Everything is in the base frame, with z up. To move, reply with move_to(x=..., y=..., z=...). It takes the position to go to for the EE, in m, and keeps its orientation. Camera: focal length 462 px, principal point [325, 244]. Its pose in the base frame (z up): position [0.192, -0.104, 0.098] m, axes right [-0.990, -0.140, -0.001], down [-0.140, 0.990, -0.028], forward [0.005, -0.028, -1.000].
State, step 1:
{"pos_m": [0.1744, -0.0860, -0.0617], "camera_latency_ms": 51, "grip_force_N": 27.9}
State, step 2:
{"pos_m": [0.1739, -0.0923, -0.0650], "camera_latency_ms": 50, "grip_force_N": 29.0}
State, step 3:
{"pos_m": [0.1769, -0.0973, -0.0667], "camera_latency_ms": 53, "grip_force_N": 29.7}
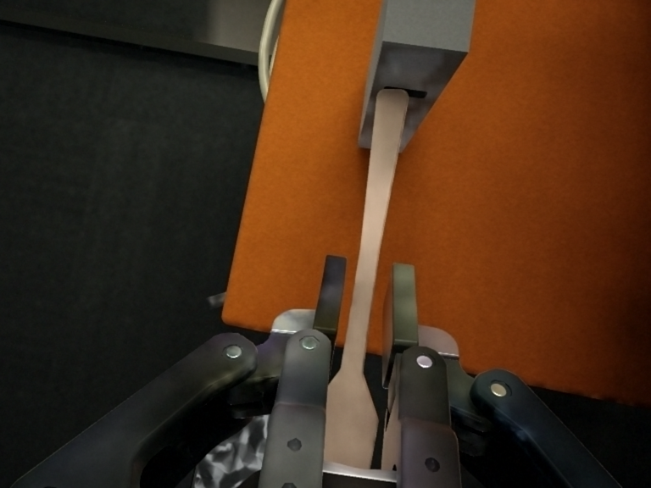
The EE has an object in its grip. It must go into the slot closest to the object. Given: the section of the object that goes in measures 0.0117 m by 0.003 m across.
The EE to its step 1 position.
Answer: move_to(x=0.1744, y=-0.0860, z=-0.0617)

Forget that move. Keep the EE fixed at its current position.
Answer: move_to(x=0.1769, y=-0.0973, z=-0.0667)

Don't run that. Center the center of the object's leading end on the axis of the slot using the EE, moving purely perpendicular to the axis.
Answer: move_to(x=0.1726, y=-0.0973, z=-0.0683)
